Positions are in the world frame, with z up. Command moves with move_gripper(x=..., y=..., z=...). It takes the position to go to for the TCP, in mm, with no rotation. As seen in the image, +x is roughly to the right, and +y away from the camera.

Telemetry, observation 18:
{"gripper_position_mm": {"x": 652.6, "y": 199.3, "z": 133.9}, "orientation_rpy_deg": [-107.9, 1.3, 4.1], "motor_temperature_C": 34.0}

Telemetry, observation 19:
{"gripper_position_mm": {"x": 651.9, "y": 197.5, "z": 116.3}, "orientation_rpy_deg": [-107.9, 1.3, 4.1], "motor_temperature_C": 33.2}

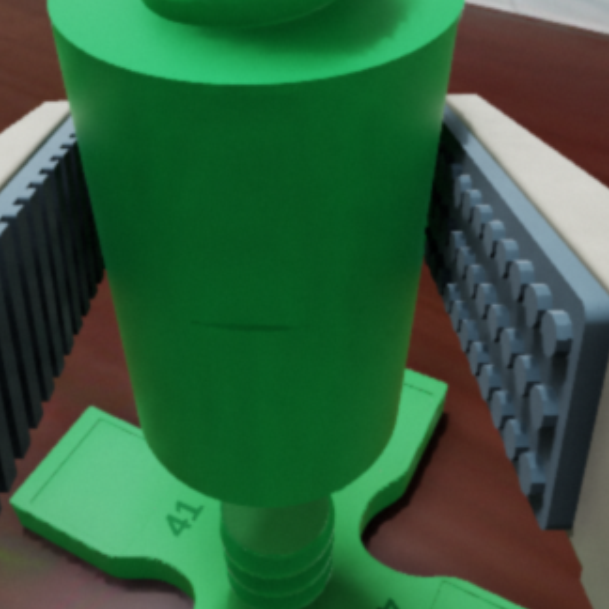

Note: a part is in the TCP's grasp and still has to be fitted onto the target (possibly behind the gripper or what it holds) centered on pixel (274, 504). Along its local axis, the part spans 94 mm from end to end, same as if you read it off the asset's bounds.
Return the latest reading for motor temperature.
33.2 C
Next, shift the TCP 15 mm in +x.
move_gripper(x=666.9, y=197.5, z=116.3)
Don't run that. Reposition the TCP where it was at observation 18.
move_gripper(x=652.6, y=199.3, z=133.9)
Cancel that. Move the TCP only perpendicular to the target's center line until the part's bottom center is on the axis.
move_gripper(x=651.5, y=199.4, z=116.3)
